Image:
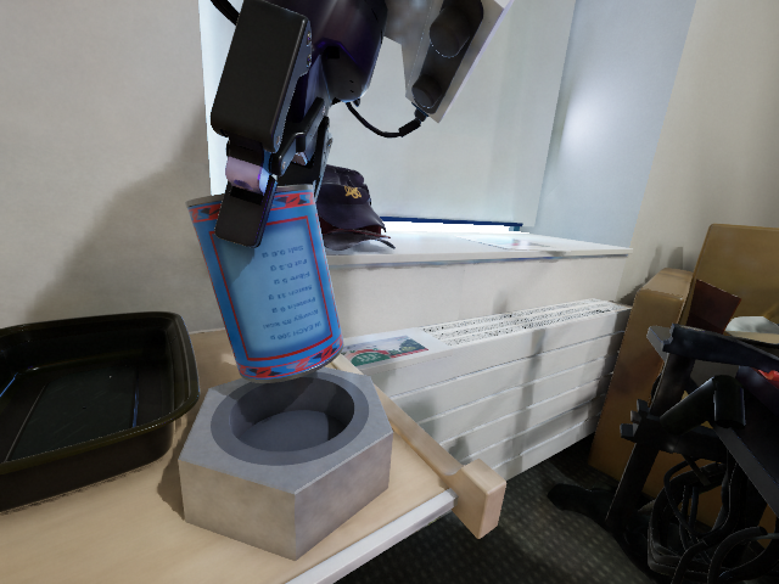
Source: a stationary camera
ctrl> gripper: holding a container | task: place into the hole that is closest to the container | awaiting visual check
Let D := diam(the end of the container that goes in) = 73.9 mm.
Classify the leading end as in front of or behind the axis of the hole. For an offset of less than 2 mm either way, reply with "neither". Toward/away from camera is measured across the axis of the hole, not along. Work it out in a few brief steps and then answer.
Leading end at (293, 355), hole at (294, 408)
Gap along the axis ≈ 24.8 mm
Pushed straight in, it lands at (293, 385)
Its miss has a component of 22.8 px away from the viewer
Scale that way ≈ 0.81 px/mm
Offset = 22.8 / 0.81 = 28.1 mm
Final answer: behind

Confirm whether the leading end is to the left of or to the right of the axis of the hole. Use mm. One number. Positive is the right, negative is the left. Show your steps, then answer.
Leading end at (293, 355), hole at (294, 408)
Gap along the axis ≈ 24.8 mm
Pushed straight in, it lands at (293, 385)
Its miss has a component of 1.0 px to the left
Scale that way ≈ 1.48 px/mm
Offset = 1.0 / 1.48 = 0.7 mm
Final answer: -0.7

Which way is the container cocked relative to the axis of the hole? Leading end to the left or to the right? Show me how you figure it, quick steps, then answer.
Leading end at (293, 355)
50 mm back along its center line: (276, 289)
If it were straight, that would be at (293, 288)
The difference has a component of 16.6 px to the left
At about 1.54 px/mm, that's 16.6 / 1.54 = 10.8 mm
Its rear end leans asin(10.8 / 50) = 12° that way, so its leading end points to the right
Final answer: right

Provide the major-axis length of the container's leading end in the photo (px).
108

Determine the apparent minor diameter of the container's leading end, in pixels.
41

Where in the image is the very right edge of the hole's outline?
(353, 402)

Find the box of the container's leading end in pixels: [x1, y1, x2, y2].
[239, 333, 343, 383]

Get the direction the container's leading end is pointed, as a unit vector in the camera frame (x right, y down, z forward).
[0.15, 0.95, 0.28]
